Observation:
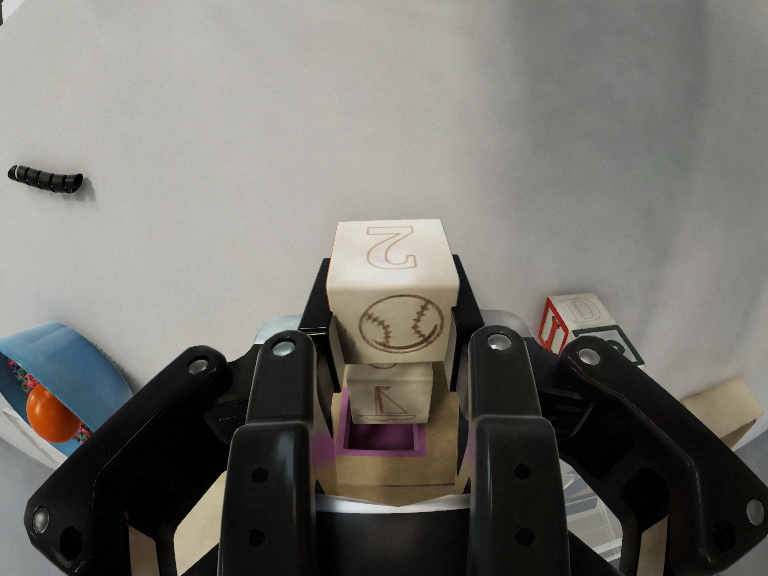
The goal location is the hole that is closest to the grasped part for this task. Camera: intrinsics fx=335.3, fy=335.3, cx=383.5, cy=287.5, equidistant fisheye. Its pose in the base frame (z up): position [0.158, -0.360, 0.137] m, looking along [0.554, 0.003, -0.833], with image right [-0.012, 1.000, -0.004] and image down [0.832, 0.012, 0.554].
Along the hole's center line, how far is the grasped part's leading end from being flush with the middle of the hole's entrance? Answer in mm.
56.7 mm

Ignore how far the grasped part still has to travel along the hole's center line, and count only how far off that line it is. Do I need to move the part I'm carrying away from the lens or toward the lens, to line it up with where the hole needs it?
I need to move it away from the lens.

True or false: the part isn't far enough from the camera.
True

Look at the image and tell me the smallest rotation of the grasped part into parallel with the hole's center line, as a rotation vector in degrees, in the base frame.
[0, -7, -2]

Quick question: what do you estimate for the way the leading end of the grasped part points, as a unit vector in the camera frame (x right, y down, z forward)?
[0.03, 0.76, 0.65]

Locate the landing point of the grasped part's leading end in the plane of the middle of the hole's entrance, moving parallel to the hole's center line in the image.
(388, 426)

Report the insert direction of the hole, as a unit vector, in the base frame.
[1.00, 0.00, 0.00]

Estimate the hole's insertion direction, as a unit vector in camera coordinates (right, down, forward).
[-0.01, 0.83, 0.55]

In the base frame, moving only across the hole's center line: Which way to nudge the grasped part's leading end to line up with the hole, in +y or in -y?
-y

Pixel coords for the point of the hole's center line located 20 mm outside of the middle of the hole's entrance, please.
(381, 391)

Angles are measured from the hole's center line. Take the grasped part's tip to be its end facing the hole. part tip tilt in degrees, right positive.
2

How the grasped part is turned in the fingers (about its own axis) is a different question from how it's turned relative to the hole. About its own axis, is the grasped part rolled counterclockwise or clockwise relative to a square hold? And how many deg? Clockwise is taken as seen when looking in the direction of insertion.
1 deg counterclockwise

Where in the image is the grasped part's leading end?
(392, 326)

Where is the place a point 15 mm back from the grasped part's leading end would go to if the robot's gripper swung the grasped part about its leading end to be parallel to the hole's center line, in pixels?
(393, 286)

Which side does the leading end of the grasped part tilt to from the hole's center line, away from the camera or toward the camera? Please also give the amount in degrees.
7 deg away

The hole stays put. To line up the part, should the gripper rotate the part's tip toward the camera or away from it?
Rotate the tip 7° toward the camera.

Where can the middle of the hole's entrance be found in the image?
(381, 419)

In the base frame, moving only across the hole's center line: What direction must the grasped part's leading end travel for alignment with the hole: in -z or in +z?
-z

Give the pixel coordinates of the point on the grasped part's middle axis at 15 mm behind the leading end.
(391, 290)
